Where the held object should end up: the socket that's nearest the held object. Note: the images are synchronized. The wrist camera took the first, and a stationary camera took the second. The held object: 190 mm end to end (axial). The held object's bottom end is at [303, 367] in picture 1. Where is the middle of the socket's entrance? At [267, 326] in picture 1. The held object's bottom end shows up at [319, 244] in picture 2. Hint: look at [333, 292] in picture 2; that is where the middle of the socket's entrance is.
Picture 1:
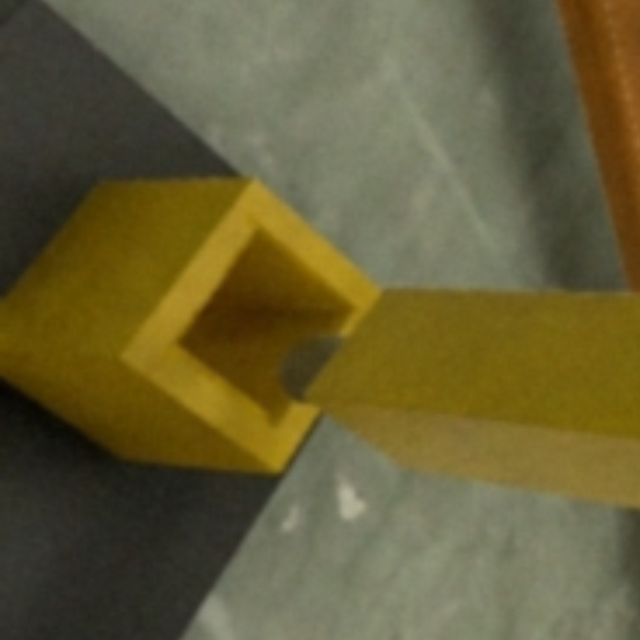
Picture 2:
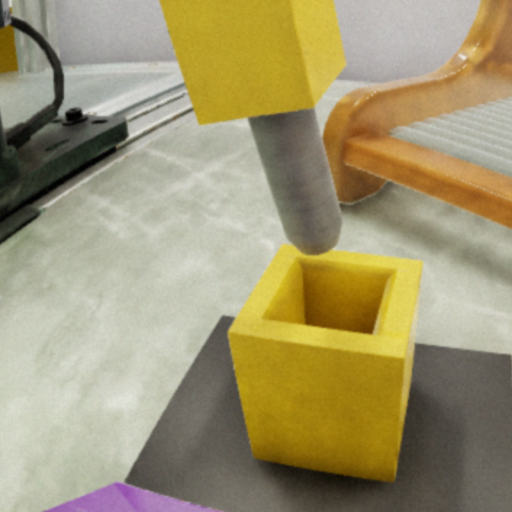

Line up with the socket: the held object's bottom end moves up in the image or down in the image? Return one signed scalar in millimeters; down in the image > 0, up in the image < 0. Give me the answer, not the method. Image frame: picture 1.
-5
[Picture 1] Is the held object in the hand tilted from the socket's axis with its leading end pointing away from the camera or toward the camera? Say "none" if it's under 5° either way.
Away
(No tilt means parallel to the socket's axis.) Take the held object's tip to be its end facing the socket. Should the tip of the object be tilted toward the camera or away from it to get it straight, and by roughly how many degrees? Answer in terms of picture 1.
Toward the camera, 14°
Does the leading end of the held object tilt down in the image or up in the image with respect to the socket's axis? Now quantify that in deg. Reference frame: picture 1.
Up, 1°
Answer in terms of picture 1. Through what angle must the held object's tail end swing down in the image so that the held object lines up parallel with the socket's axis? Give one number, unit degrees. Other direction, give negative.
-1
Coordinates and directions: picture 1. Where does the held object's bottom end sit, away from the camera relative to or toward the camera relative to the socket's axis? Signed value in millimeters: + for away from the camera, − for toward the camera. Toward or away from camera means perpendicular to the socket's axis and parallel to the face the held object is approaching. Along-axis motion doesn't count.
-4
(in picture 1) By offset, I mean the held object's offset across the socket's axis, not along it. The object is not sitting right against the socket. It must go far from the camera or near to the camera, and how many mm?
Far from the camera, by 4 mm.
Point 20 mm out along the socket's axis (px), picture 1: [382, 330]
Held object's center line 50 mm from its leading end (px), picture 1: [533, 391]
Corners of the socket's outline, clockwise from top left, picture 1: [259, 228], [351, 308], [275, 423], [173, 346]
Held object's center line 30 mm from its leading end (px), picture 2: [259, 28]
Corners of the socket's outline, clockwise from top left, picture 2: [298, 258], [394, 270], [377, 332], [265, 317]
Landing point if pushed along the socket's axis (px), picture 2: [320, 313]
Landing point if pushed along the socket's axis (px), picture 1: [235, 364]
